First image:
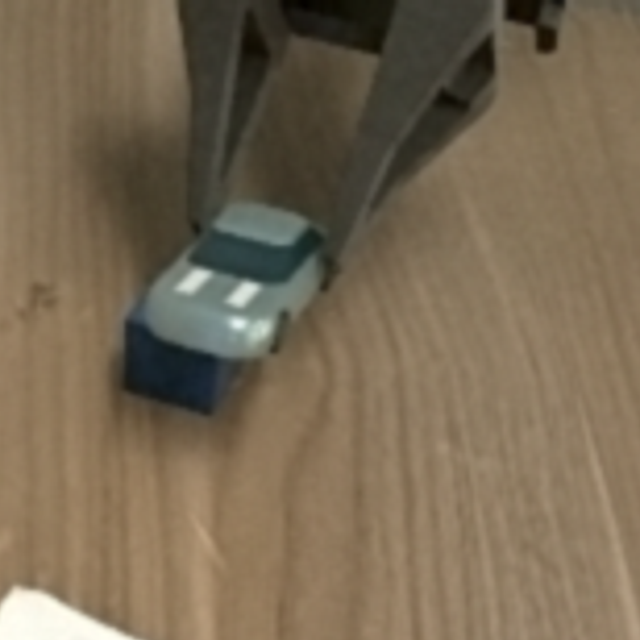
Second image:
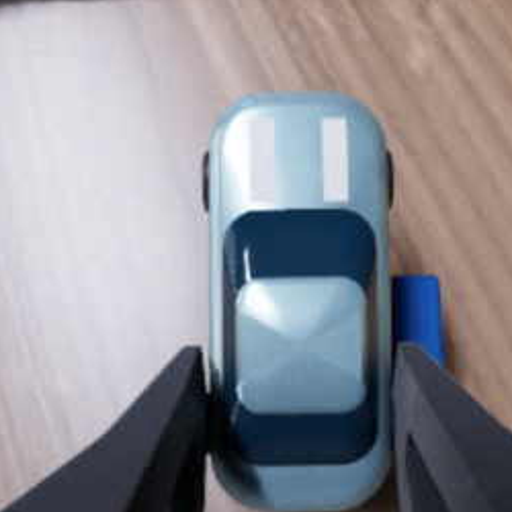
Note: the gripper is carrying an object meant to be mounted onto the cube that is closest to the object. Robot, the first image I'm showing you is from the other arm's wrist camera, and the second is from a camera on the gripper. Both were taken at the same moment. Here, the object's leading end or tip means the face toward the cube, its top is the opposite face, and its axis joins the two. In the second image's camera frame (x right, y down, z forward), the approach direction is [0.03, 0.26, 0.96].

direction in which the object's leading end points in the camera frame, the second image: [0.01, 0.09, 1.00]
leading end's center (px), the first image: [242, 302]
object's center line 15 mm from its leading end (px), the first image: [250, 249]
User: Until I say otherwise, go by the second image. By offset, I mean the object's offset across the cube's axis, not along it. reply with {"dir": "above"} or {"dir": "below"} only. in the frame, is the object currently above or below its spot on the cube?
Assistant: {"dir": "above"}
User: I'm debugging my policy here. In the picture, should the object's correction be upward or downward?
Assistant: Downward
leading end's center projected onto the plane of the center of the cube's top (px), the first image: [239, 332]
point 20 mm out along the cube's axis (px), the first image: [193, 242]
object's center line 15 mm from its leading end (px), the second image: [300, 300]
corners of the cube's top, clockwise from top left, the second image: [310, 275], [440, 271], [448, 403], [313, 408]
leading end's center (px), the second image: [298, 302]
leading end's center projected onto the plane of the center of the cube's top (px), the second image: [298, 312]
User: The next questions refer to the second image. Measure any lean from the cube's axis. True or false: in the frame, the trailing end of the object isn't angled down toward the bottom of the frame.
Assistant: False
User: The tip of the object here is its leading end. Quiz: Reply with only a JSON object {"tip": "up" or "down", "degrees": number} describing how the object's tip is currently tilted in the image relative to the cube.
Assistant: {"tip": "up", "degrees": 10}
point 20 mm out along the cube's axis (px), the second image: [393, 321]
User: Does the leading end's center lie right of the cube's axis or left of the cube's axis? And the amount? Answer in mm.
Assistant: 15.5 mm left
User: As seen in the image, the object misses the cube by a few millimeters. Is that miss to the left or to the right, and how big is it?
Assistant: To the left, 15.5 mm
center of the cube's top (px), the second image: [379, 339]
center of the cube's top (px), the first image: [188, 304]
